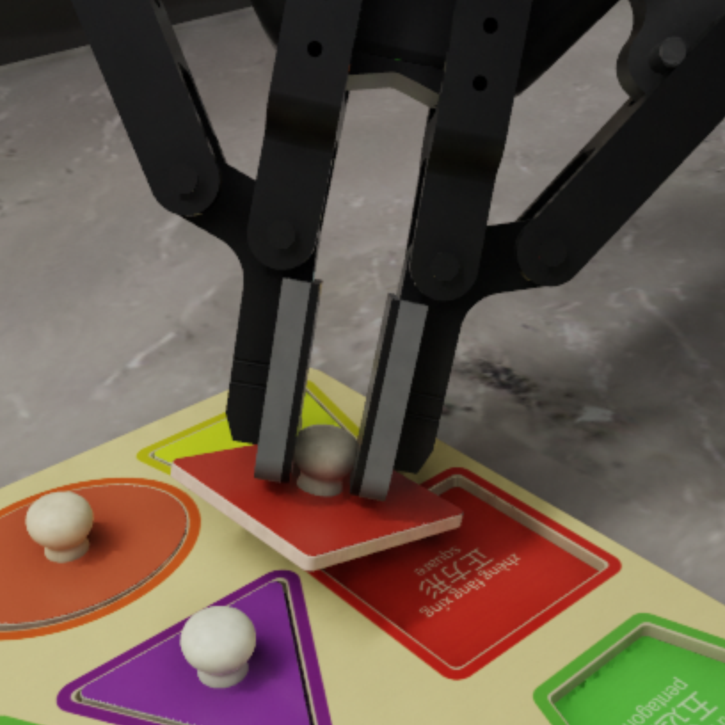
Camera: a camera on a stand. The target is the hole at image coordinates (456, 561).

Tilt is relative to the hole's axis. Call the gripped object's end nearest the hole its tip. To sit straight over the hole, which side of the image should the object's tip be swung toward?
Right
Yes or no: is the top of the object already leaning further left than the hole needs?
no
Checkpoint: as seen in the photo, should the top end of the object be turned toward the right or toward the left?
left
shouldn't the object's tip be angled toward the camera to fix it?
no
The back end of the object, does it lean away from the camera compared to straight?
Yes
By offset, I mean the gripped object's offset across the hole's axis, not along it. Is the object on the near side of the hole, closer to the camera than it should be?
No
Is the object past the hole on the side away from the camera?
Yes
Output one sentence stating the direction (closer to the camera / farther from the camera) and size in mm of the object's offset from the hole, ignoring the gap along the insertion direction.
The object is 4 mm farther from the camera.
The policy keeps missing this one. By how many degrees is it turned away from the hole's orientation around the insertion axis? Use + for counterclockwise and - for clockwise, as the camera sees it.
2°
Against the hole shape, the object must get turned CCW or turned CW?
CW
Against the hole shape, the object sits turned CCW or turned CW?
CCW
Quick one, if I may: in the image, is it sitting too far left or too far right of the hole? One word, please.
left
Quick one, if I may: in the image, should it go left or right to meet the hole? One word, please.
right
